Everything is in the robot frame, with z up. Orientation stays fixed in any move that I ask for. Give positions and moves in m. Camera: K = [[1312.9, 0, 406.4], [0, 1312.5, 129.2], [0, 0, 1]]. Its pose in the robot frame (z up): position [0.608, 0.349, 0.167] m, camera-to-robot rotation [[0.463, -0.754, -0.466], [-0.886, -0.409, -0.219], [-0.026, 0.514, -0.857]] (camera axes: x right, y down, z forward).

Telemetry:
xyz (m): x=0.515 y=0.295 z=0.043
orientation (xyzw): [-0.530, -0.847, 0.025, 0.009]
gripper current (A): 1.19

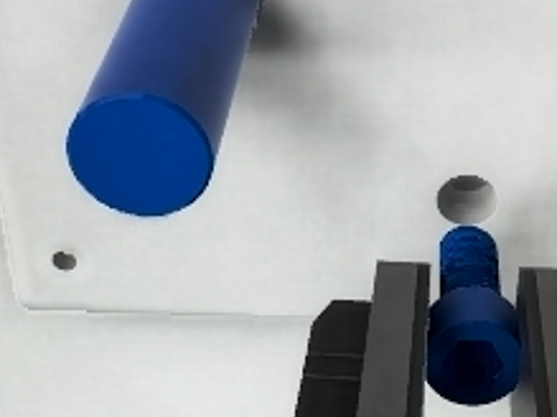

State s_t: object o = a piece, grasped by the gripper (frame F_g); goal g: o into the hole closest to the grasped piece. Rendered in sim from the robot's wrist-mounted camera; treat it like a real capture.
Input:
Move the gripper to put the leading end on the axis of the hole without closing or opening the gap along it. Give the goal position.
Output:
x=0.515 y=0.295 z=0.043
